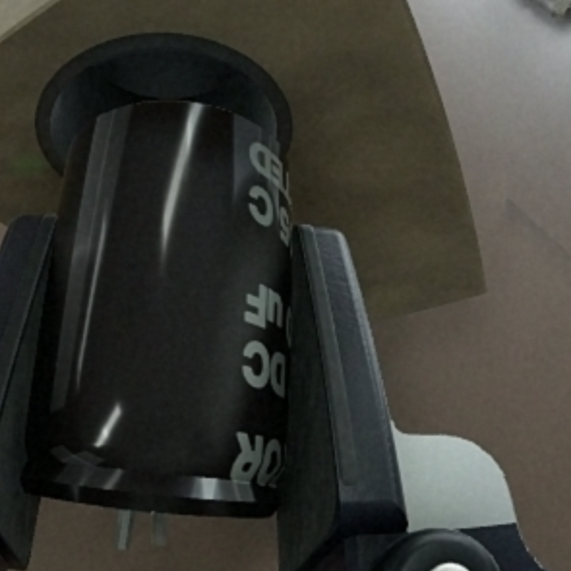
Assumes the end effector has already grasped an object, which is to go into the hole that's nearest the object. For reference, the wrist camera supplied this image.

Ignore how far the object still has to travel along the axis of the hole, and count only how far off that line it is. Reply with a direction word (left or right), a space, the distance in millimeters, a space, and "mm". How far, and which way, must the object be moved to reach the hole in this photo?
left 2.2 mm
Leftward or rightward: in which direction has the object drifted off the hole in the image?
Rightward
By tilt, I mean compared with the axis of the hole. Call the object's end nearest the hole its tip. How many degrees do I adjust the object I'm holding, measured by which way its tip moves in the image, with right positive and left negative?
-3.7°
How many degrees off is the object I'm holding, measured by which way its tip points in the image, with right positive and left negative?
3.7°
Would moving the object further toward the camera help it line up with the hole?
Yes
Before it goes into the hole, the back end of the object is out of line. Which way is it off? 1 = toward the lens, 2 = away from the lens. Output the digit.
2
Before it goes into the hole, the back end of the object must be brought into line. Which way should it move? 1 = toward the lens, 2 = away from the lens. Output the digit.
1
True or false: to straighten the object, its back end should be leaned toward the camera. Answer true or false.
true
